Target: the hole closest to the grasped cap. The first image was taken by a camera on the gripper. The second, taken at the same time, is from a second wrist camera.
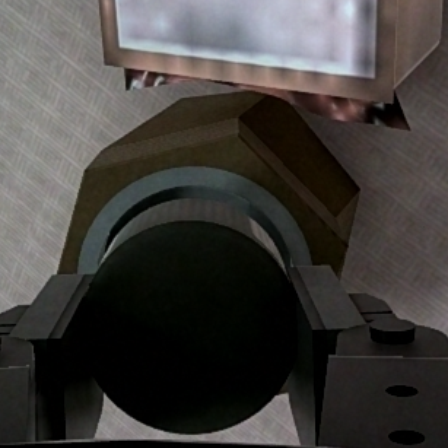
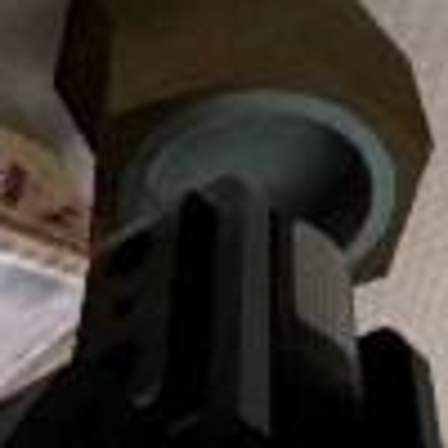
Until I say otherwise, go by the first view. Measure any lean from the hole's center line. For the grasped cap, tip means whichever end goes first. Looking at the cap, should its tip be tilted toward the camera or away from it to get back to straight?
toward
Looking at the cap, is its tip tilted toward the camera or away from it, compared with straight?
away
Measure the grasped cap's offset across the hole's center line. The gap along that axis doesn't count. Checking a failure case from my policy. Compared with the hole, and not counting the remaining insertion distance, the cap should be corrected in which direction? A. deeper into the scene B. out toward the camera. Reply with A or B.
A
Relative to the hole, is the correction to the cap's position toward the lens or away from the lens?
Away from the lens
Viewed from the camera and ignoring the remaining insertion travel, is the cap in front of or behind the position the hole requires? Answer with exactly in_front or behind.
in_front
